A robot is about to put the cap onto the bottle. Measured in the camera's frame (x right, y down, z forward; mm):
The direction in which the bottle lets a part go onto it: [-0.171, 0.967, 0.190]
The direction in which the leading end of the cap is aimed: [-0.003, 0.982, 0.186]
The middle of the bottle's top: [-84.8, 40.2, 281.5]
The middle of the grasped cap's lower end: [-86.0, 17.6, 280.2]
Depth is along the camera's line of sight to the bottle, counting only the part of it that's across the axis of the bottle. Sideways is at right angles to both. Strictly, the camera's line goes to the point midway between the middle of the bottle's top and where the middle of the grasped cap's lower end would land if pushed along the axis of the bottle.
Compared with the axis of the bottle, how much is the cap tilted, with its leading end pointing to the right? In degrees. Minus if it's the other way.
9

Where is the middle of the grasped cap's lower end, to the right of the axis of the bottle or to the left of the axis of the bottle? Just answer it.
Left

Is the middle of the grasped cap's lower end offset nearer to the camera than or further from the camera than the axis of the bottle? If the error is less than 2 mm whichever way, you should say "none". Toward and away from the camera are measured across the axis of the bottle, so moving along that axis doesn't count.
Further
